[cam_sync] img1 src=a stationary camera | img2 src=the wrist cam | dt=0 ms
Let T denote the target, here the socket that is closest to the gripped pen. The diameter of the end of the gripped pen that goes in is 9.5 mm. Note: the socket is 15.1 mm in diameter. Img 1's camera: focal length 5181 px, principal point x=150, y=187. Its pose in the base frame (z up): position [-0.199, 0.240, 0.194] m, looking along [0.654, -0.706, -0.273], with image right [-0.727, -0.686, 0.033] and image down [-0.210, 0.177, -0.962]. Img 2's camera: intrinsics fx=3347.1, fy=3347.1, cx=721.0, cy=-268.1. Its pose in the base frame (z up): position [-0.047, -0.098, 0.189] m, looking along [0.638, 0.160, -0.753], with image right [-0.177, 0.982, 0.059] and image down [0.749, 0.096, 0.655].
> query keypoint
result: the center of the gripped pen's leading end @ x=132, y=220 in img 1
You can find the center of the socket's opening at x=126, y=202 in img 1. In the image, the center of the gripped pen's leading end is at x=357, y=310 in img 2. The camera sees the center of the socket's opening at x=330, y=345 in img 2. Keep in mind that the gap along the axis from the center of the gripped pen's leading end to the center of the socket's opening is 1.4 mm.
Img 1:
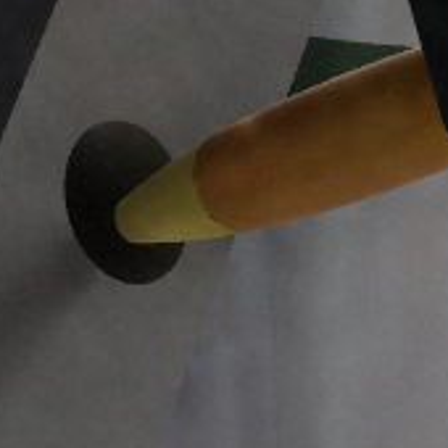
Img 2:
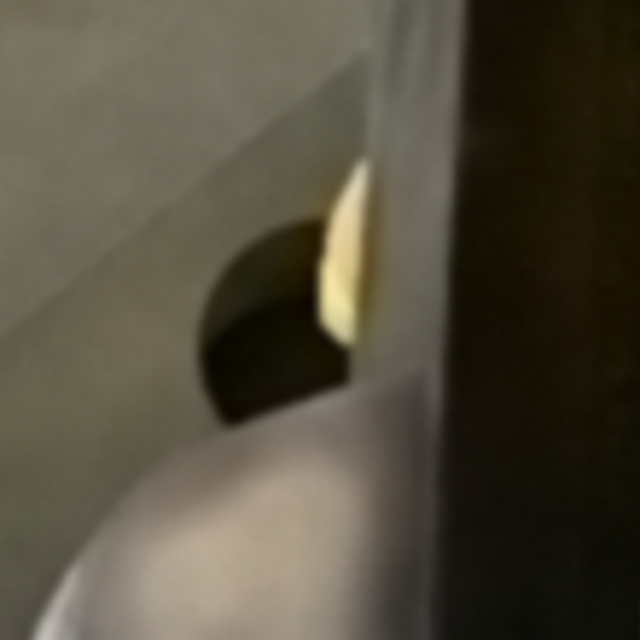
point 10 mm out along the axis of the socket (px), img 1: x=203, y=179
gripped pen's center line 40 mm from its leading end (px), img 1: x=412, y=115
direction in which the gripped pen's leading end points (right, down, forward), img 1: [-0.59, 0.22, 0.78]
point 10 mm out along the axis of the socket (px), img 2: x=345, y=298
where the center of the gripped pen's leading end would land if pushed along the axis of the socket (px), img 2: x=355, y=317
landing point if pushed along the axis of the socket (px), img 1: x=122, y=223
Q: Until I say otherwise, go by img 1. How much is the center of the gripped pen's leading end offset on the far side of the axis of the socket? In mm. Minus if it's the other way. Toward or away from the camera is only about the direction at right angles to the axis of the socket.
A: -1
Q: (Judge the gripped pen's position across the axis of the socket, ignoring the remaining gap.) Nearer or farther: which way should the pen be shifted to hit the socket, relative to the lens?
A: Farther
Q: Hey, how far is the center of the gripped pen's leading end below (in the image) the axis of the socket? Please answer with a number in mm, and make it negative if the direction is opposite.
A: 2
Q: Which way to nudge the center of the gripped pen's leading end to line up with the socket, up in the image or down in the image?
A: up
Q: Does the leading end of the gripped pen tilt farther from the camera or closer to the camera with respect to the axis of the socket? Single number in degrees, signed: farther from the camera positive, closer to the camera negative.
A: 6
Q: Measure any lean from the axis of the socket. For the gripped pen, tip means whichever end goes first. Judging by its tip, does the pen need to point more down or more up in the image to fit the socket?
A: up
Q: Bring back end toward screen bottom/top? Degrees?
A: Toward screen bottom, 3°
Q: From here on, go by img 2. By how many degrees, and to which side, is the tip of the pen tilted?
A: 7° to the left
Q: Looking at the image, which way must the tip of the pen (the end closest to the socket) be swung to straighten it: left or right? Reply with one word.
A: right
